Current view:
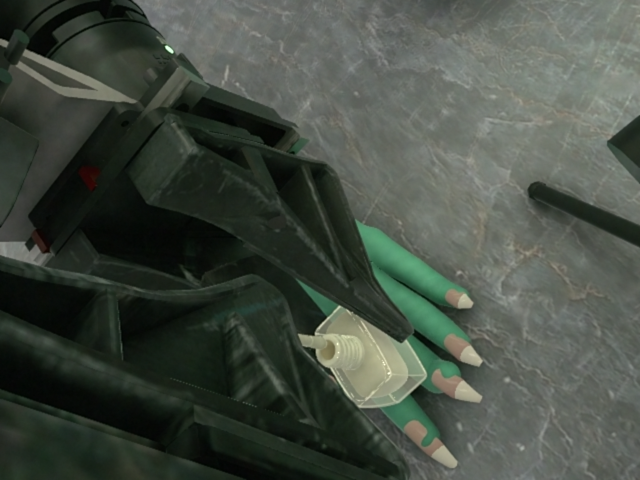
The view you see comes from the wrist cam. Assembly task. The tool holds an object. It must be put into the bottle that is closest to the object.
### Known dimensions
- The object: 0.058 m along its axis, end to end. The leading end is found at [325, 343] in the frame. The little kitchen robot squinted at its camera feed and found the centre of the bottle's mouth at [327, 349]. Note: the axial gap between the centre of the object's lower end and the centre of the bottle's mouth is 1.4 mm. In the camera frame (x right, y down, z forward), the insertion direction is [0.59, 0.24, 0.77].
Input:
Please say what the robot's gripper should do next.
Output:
Shift the object 1.9 mm down in the image. Then push it straight in.
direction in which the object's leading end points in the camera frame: [0.57, 0.23, 0.79]
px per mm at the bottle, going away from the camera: 2.3
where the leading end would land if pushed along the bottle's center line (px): [327, 344]
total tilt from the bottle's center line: 2 degrees
